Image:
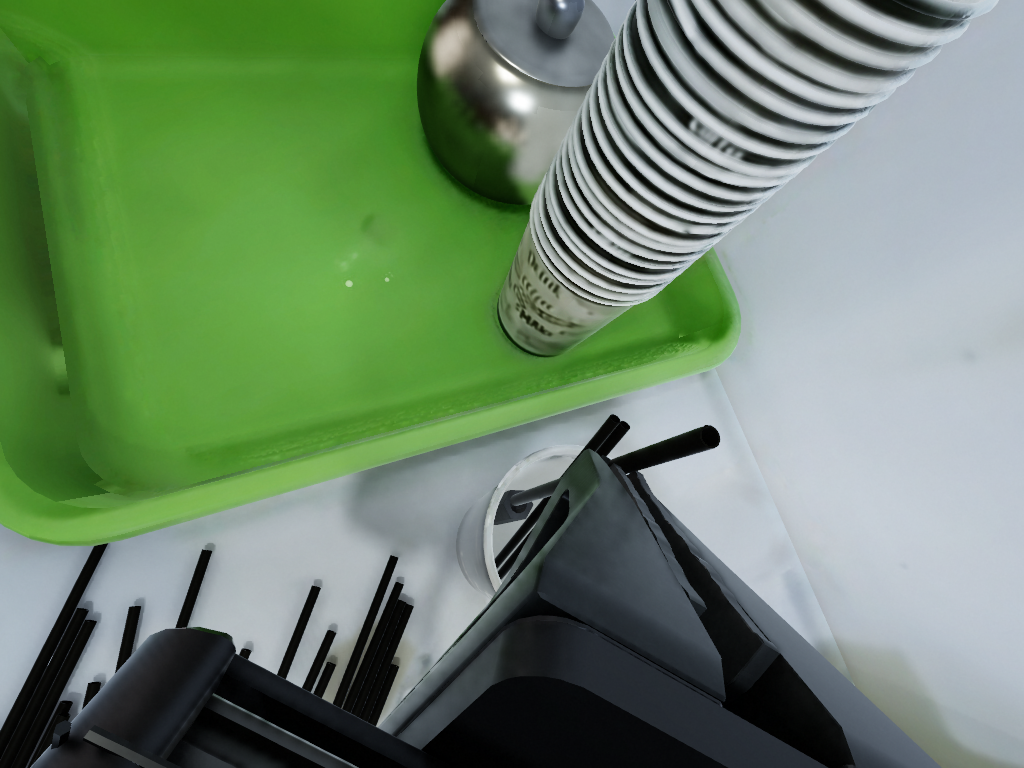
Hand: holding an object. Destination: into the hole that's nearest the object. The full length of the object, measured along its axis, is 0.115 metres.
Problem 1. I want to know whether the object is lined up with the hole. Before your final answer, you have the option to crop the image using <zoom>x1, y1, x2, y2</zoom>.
<zoom>450, 440, 550, 540</zoom>
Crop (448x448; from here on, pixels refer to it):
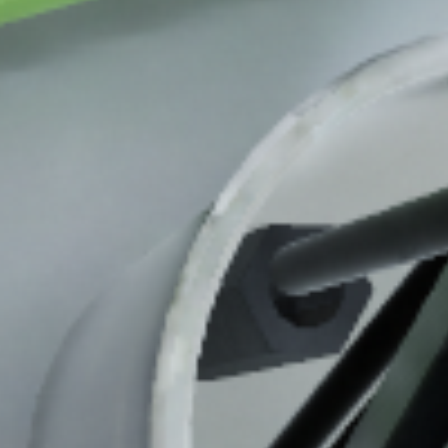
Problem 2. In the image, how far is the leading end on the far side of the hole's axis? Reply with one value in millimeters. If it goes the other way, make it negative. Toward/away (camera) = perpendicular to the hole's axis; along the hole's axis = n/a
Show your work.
Leading end at [293, 269], hole at [306, 288]
Gap along the axis ≈ 24.3 mm
Pushed straight in, it lands at [216, 295]
Its miss has a component of 89.1 px toward the camera
Scale that way ≈ 10.03 px/mm
Offset = 89.1 / 10.03 = 8.9 mm
Answer: -8.9
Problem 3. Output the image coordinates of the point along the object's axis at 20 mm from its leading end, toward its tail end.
[371, 244]
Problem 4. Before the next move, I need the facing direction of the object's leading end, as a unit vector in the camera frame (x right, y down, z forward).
[-0.29, 0.30, 0.91]
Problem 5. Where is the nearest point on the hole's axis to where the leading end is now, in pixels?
[393, 262]
